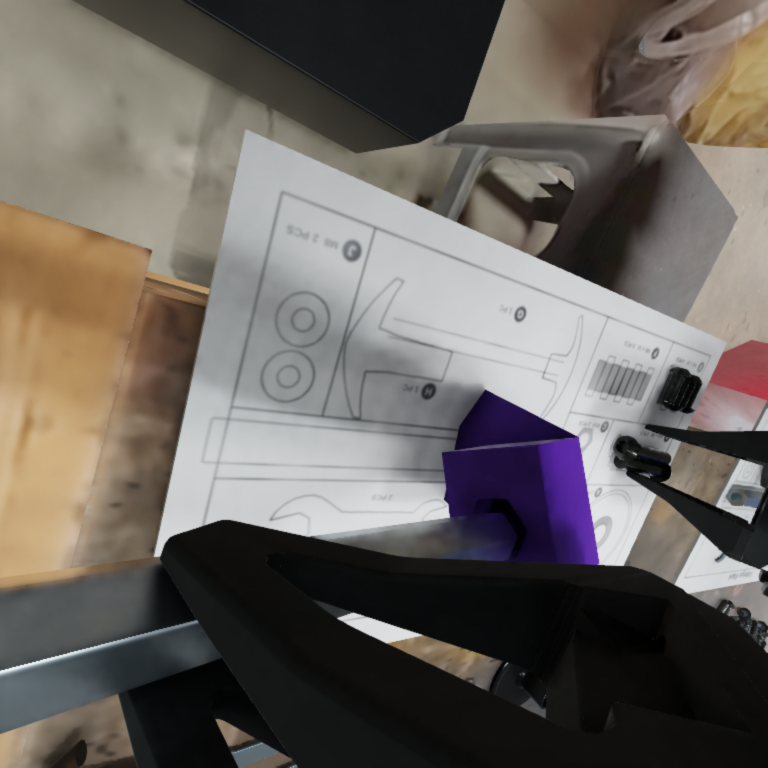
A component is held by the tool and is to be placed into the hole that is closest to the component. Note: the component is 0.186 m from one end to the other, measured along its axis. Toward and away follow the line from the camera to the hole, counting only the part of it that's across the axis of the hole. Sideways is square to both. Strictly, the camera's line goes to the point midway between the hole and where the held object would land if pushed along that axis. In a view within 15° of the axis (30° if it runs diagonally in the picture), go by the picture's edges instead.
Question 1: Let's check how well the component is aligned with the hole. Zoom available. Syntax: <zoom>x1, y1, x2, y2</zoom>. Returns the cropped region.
<zoom>350, 420, 590, 660</zoom>
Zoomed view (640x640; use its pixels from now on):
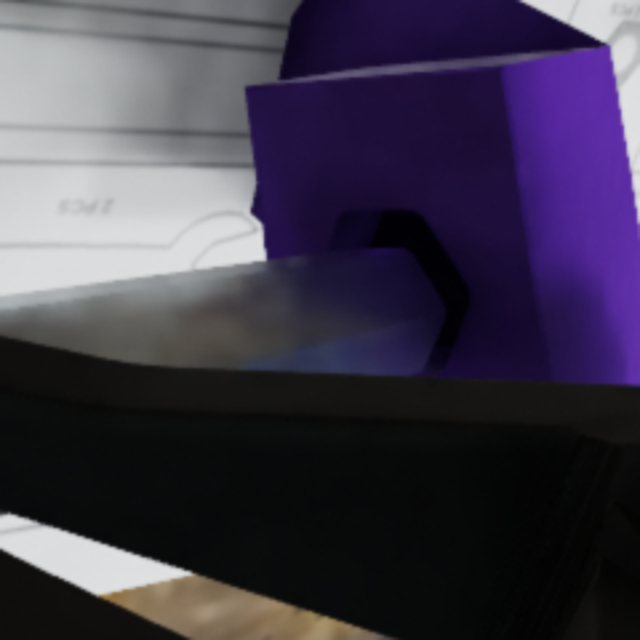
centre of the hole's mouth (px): (389, 290)
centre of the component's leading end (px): (384, 309)
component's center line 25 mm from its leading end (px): (297, 329)
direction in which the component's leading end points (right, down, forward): [0.61, 0.16, 0.78]
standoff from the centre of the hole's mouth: 3.0 mm
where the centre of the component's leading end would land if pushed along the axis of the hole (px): (395, 304)
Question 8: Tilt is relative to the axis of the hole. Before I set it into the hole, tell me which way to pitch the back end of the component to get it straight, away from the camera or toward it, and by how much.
Away from the camera by 7.9°
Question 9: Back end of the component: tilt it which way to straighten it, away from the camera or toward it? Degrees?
Away from the camera, 7.9°
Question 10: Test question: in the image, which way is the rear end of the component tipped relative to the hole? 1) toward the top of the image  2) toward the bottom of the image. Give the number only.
1
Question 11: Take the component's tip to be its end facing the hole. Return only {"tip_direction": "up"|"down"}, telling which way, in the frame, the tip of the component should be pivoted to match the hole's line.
{"tip_direction": "up"}
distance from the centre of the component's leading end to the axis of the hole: 2.0 mm
